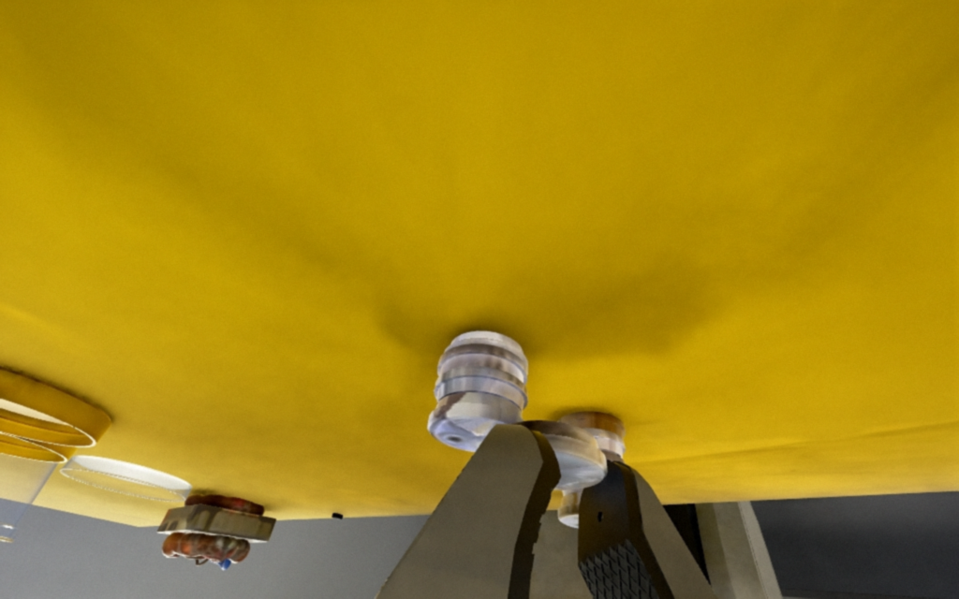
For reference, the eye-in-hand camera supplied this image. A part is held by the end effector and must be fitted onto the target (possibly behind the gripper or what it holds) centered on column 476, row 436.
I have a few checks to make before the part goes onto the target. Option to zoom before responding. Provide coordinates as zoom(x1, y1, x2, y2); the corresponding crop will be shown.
zoom(370, 179, 790, 599)
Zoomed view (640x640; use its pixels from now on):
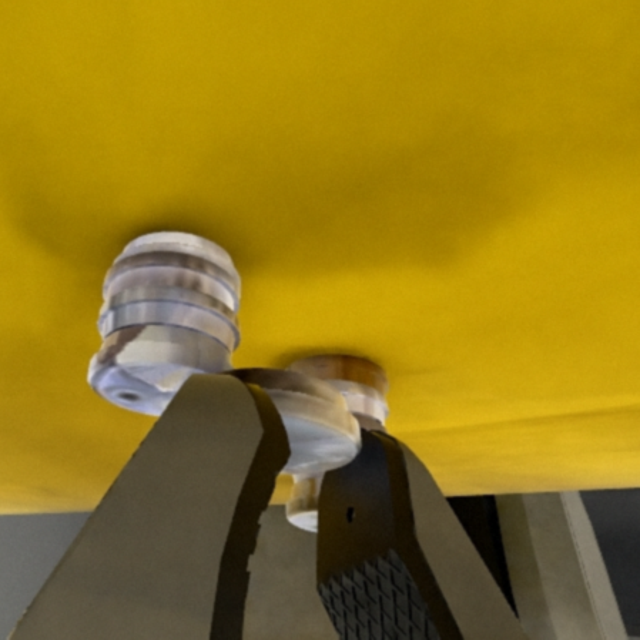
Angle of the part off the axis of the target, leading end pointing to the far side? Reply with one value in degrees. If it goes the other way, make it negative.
+1
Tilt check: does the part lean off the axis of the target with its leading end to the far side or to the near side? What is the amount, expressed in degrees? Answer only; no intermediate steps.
far side, 1 deg
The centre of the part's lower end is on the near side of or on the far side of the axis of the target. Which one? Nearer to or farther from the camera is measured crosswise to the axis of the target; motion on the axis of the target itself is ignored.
near side
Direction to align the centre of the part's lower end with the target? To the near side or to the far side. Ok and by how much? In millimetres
far side, 8 mm
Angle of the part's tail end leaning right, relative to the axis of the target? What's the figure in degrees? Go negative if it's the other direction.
0
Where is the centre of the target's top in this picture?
[161, 392]
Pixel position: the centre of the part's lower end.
[267, 401]
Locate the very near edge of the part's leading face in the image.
[275, 367]
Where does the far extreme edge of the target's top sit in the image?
[165, 419]
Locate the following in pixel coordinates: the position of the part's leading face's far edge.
[260, 429]
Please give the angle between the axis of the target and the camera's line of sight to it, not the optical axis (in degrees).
69 deg
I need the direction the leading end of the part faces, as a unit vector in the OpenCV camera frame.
[0.12, -0.72, 0.68]
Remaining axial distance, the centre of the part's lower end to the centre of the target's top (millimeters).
3 mm
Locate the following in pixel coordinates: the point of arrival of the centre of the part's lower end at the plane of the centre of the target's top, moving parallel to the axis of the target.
[267, 384]
